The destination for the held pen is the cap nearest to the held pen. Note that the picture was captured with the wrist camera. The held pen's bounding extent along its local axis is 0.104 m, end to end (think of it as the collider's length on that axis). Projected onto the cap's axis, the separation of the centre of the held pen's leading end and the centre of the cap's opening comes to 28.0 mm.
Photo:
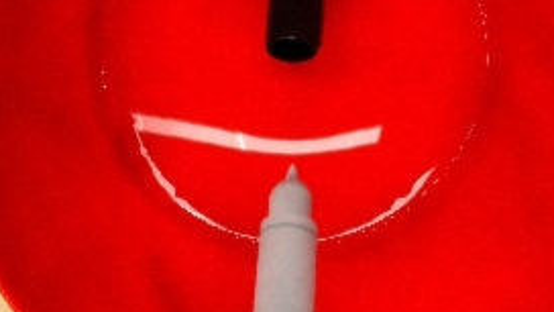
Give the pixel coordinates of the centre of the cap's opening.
(291, 50)
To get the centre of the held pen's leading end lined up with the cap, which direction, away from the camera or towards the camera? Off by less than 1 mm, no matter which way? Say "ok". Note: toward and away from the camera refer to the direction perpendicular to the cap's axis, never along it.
away
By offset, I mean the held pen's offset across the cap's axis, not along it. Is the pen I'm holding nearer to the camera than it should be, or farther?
It's nearer than it should be.
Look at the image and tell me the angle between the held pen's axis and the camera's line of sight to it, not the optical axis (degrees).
57.0
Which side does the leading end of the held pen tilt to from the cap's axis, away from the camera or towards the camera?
away
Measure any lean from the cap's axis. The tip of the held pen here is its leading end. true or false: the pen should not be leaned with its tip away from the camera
true
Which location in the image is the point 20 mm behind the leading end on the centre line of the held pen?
(287, 248)
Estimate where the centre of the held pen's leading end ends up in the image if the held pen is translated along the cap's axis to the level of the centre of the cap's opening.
(301, 45)
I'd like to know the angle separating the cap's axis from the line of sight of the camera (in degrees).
62.1
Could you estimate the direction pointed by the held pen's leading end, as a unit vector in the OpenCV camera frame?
[0.07, -0.88, 0.47]
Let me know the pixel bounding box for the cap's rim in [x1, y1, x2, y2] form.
[268, 39, 314, 61]
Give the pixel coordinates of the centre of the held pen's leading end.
(292, 165)
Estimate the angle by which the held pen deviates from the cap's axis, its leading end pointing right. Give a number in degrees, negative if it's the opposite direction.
-0.2
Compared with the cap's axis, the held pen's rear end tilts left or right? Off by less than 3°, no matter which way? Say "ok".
ok
